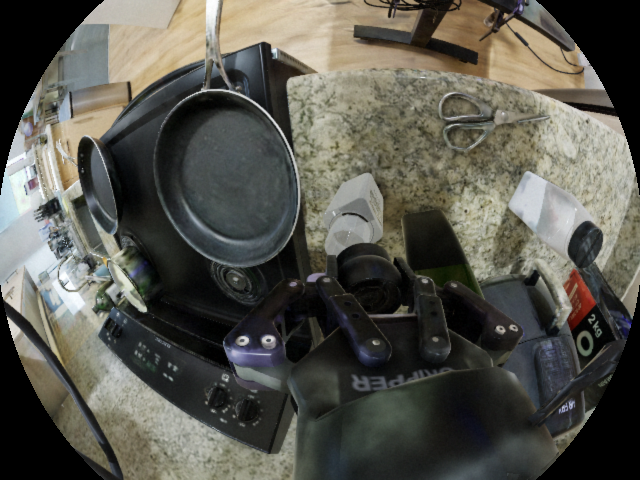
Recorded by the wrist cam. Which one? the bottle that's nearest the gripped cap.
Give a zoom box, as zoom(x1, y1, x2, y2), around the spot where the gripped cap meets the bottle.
zoom(300, 200, 450, 350)
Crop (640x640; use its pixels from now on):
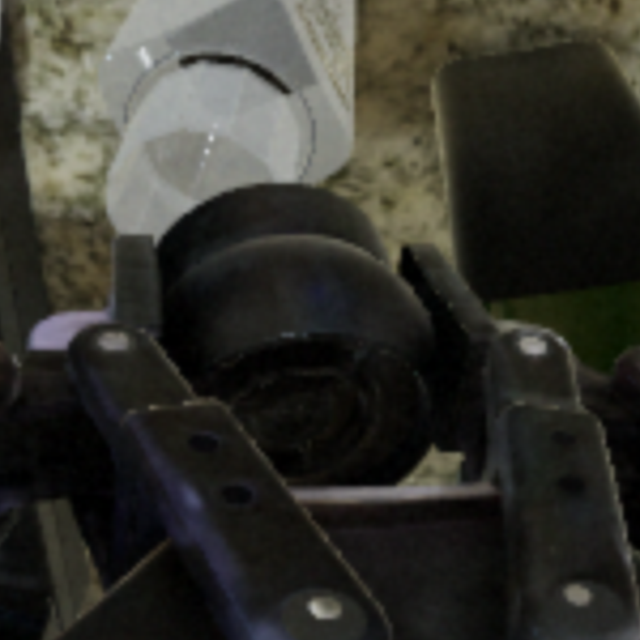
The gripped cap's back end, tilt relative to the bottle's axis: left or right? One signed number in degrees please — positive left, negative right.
-14
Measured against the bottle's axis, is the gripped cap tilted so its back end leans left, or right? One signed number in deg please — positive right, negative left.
14
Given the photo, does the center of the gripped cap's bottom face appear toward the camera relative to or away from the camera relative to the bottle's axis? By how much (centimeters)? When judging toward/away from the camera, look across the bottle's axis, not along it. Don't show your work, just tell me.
0.60 cm toward
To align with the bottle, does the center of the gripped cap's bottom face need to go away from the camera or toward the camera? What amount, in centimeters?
0.60 cm away
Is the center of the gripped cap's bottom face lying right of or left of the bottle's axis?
right
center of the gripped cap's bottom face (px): (266, 284)
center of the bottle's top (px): (195, 206)
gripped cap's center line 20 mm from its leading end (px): (281, 358)
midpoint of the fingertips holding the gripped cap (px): (274, 278)
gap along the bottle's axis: 2.92 cm
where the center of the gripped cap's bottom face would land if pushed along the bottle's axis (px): (280, 202)
